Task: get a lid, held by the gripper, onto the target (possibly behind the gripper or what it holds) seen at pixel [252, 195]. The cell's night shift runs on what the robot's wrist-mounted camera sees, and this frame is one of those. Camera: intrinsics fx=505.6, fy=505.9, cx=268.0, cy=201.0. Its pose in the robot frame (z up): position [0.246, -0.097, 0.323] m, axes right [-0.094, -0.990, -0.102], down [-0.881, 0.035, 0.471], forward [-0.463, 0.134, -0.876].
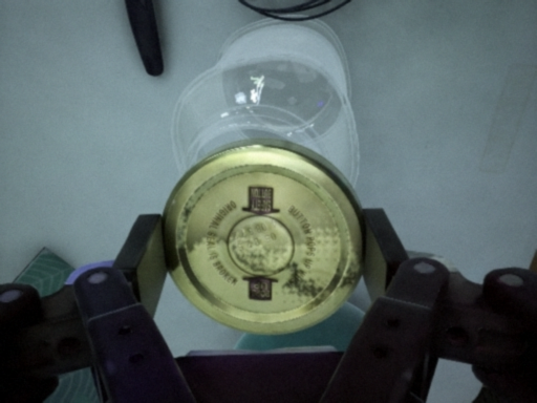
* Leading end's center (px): (264,235)
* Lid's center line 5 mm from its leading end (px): (263,241)
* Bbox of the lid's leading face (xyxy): [167, 138, 365, 320]
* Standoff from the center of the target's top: 27 mm
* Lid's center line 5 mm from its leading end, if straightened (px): (263,243)
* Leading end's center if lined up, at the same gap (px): (242,232)
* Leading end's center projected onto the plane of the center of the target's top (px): (272,198)
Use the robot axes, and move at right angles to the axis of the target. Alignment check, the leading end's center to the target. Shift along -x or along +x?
+x
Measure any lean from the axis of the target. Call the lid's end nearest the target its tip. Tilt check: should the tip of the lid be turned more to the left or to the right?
left
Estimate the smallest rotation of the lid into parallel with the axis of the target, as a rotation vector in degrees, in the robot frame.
[-1, -8, 0]
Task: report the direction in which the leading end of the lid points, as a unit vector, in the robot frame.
[-0.14, 0.01, -0.99]
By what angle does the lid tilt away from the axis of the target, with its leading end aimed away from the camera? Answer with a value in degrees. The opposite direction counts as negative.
8
